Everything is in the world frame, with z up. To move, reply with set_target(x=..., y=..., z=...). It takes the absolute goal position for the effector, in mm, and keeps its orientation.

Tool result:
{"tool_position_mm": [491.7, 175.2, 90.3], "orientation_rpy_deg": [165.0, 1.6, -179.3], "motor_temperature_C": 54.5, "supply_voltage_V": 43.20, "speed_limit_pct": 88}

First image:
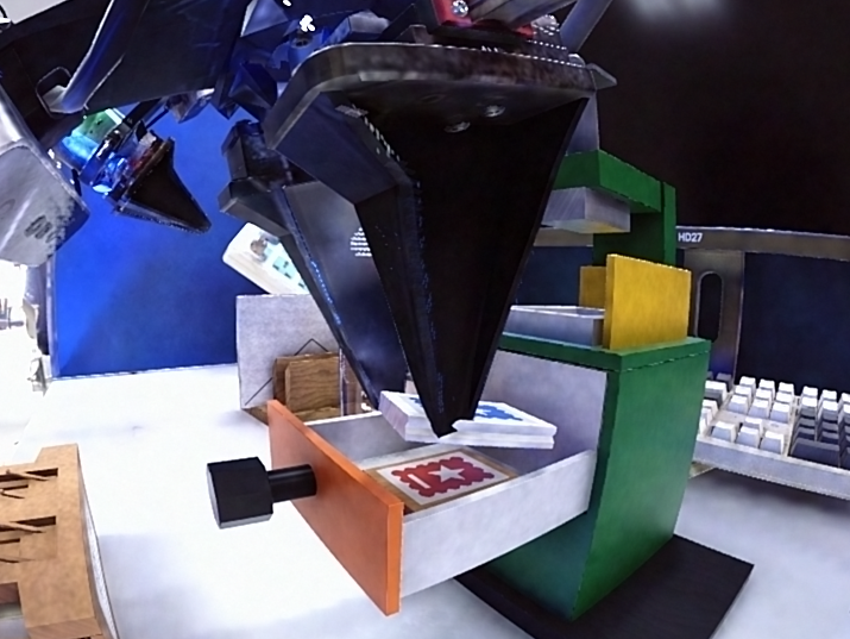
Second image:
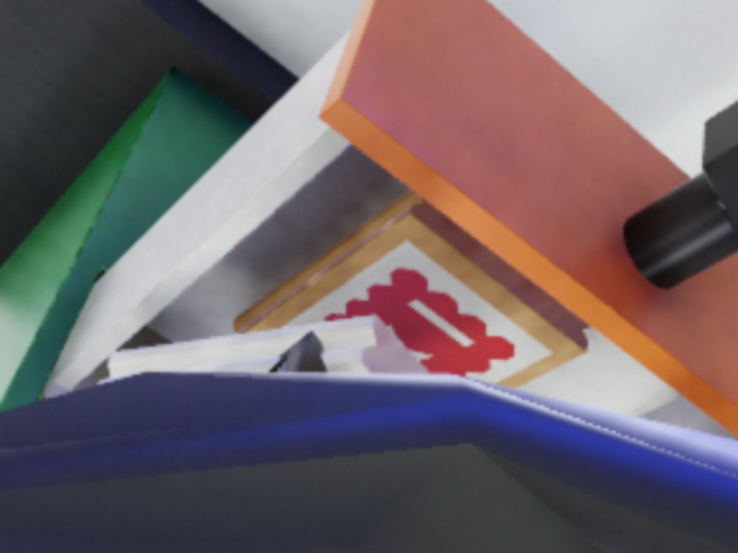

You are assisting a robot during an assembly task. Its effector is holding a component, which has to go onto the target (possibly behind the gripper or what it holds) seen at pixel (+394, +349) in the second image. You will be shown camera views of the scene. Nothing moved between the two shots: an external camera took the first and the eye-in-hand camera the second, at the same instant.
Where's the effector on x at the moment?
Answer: 491.7 mm
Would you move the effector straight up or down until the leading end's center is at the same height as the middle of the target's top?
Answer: set_target(x=491.7, y=175.2, z=70.8)
